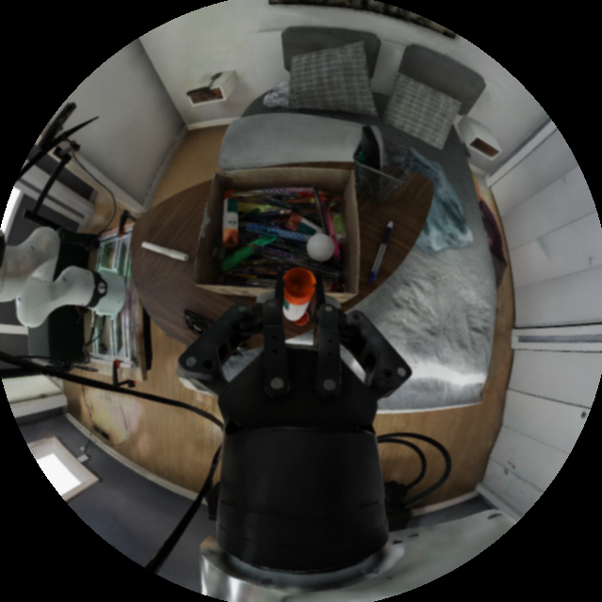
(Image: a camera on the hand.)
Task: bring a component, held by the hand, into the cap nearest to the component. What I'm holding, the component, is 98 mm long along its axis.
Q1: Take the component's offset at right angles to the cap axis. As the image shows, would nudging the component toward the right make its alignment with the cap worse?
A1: No

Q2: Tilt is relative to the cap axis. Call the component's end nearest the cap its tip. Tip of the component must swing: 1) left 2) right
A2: 2

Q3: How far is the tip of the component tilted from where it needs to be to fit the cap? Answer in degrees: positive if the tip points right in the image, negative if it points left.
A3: -7°

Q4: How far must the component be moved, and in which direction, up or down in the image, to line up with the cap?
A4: 4.0 mm down

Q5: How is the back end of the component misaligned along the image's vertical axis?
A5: Tilted up
